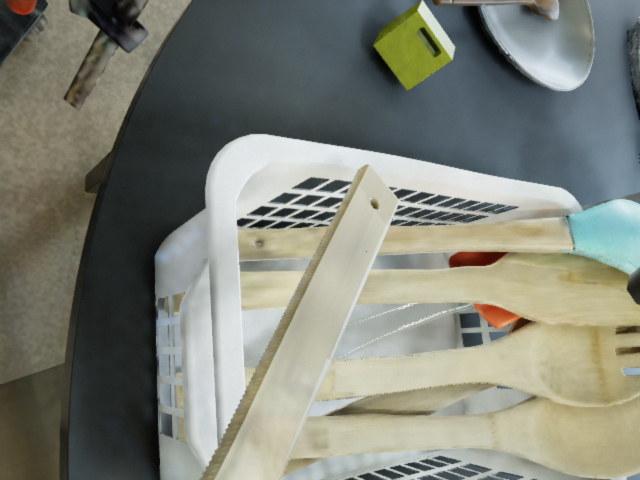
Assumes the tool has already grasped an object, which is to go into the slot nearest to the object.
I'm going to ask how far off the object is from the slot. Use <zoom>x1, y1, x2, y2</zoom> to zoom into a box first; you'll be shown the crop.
<zoom>180, 0, 560, 380</zoom>
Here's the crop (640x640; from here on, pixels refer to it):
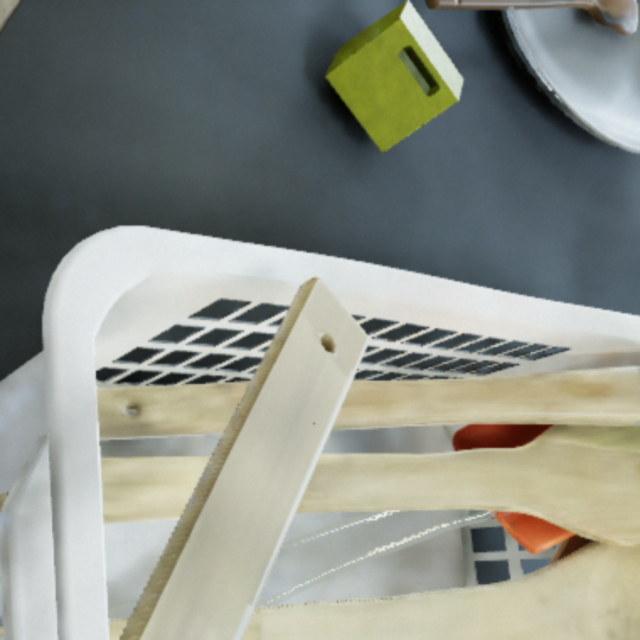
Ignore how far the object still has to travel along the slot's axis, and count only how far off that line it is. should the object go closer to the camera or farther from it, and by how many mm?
farther from the camera, 2.7 mm
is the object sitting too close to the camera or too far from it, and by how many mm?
too close to the camera, 2.7 mm
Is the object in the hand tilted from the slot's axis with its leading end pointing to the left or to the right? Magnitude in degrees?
right, 5°
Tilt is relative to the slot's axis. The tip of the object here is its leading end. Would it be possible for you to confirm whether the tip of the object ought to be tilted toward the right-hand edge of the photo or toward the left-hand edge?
It ought to be tilted toward the left-hand edge.
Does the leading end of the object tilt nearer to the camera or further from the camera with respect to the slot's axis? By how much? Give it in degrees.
nearer, 1°
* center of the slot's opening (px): [419, 71]
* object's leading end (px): [337, 310]
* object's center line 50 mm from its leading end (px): [282, 416]
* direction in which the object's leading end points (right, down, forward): [0.33, -0.55, 0.77]
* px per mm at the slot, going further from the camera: 2.3
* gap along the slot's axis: 22.13 cm
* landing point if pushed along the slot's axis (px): [421, 65]
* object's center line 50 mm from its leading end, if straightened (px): [299, 419]
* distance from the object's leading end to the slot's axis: 0.27 cm
